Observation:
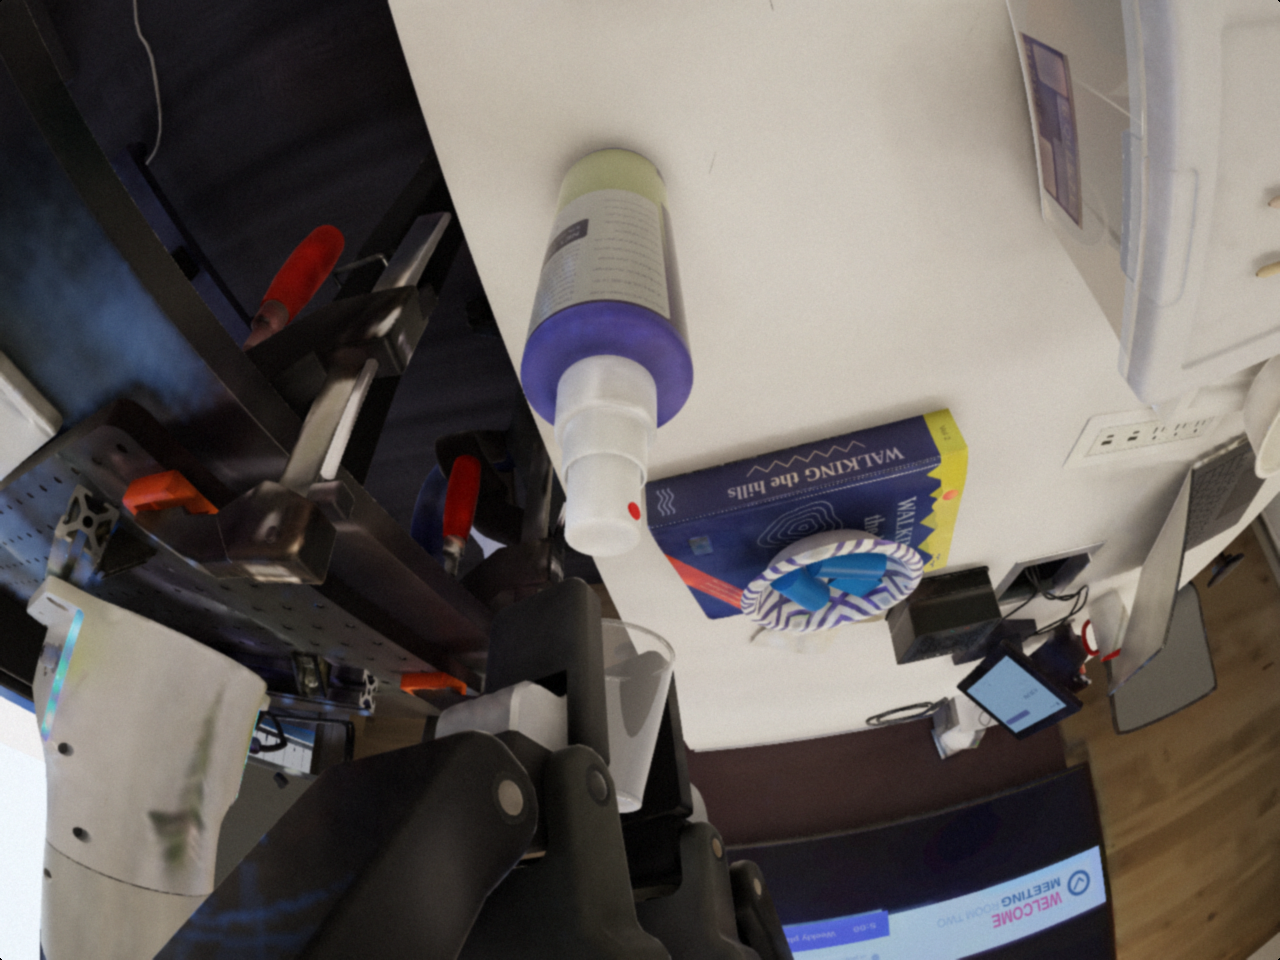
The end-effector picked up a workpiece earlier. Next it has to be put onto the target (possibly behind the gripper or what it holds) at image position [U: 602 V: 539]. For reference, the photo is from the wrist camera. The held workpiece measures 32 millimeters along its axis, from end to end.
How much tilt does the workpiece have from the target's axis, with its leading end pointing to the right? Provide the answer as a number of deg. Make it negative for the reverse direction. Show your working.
Leading end at (611, 650)
10 mm back along its center line: (604, 695)
If it were straight, that would be at (611, 697)
The difference has a component of 7.1 px to the left
At about 5.16 px/mm, that's 7.1 / 5.16 = 1.4 mm
Its tail end leans asin(1.4 / 10) = 8° that way, so its leading end points to the right
Answer: +8
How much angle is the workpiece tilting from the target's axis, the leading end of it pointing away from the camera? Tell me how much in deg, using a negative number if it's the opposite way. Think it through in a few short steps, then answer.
If it were straight, the workpiece would be seen about 71° from end-on
It's seen about 63° from end-on
Its tail end leans 71 - 63 = 8° nearer to the camera, so its leading end points further from the camera
Answer: +8
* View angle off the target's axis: 59°
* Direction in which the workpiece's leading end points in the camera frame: [0.11, -0.70, 0.71]
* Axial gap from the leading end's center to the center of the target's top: 27.4 mm
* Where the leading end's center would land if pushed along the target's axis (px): (611, 535)
